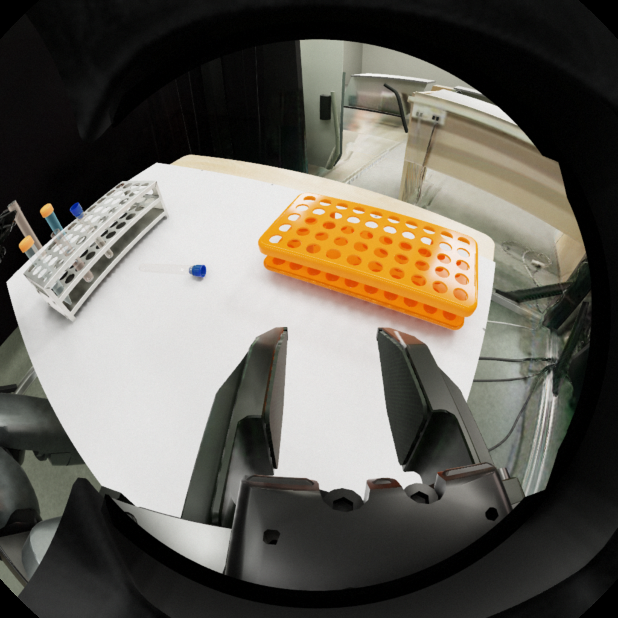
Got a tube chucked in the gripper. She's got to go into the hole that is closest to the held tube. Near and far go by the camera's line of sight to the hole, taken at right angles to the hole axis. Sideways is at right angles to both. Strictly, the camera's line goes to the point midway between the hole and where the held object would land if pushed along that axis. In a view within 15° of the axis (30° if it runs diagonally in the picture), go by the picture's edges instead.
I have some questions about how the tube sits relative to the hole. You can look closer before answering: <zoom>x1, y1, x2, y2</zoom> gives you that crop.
<zoom>0, 210, 100, 310</zoom>
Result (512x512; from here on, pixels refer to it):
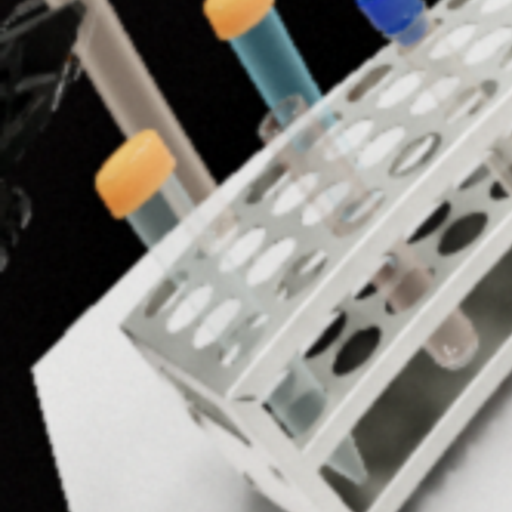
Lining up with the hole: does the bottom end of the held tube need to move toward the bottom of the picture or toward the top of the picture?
Up
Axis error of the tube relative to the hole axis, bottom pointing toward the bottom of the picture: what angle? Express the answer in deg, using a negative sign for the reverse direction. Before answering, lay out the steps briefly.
Bottom at [226, 246]
50 mm back along its center line: [141, 111]
If it were straight, that would be at [137, 116]
The difference has a component of 5.7 px toward the top of the picture
At about 3.56 px/mm, that's 5.7 / 3.56 = 1.6 mm
Its top leans asin(1.6 / 50) = 2° that way, so its bottom points toward the bottom of the picture
Answer: 2
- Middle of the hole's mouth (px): [242, 248]
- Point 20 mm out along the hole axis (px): [206, 198]
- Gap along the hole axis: 2.4 mm
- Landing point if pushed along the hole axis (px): [231, 252]
